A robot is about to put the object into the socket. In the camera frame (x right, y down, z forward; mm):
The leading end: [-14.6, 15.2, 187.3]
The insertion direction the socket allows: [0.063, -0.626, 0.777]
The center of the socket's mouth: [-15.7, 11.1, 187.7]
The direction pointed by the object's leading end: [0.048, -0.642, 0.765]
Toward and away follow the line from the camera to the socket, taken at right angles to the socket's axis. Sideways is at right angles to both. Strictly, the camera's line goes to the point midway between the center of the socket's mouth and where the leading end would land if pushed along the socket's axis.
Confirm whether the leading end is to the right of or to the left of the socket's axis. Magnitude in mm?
Right, 1.8 mm
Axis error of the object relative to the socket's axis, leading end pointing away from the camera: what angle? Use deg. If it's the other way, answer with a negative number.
-1.0
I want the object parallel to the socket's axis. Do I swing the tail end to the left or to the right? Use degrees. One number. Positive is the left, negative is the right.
1.1
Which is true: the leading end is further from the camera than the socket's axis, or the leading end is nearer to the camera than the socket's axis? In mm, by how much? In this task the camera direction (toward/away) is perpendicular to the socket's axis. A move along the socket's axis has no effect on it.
Further, 2.7 mm
